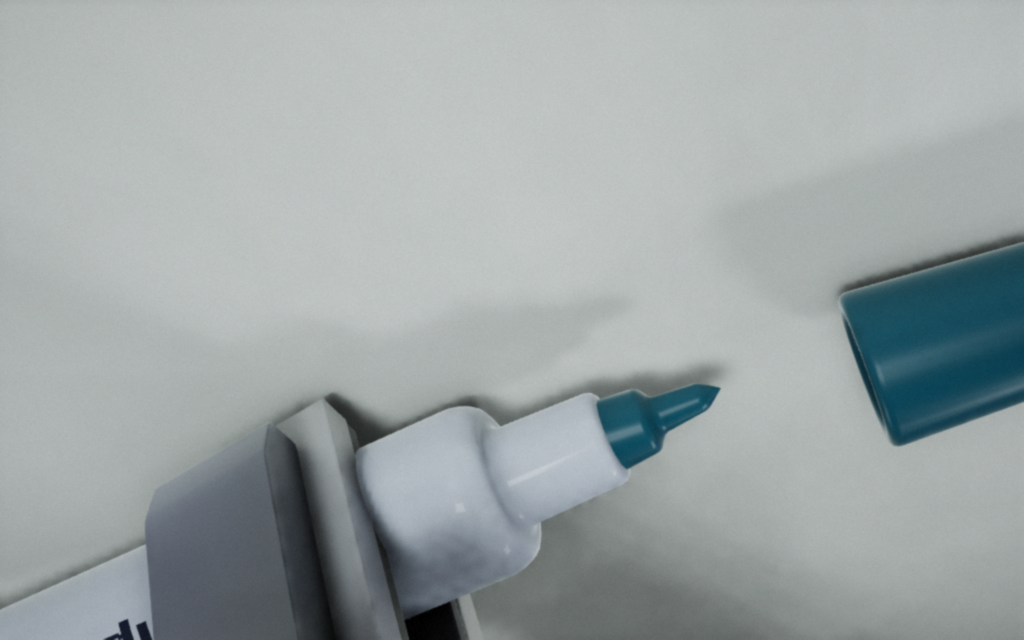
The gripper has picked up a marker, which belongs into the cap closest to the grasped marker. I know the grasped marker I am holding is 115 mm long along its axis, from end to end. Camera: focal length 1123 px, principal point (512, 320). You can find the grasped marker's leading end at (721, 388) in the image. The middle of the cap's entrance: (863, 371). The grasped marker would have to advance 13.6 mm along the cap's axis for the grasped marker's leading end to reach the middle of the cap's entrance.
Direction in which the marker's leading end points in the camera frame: [0.89, -0.41, -0.21]

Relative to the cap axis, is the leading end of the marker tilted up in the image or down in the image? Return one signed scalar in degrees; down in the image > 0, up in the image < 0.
-5.2

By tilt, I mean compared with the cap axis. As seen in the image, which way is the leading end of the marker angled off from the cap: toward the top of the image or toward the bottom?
top
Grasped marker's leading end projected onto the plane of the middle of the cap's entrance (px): (854, 344)
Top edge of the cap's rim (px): (843, 316)
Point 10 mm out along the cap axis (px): (765, 402)
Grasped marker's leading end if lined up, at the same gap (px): (731, 413)
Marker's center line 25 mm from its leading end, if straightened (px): (493, 462)
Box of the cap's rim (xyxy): [843, 316, 883, 427]

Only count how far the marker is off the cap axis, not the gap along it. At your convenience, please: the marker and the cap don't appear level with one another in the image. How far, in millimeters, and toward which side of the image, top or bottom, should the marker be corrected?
Toward the bottom, 2.8 mm

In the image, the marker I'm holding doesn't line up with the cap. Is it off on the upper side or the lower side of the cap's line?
upper
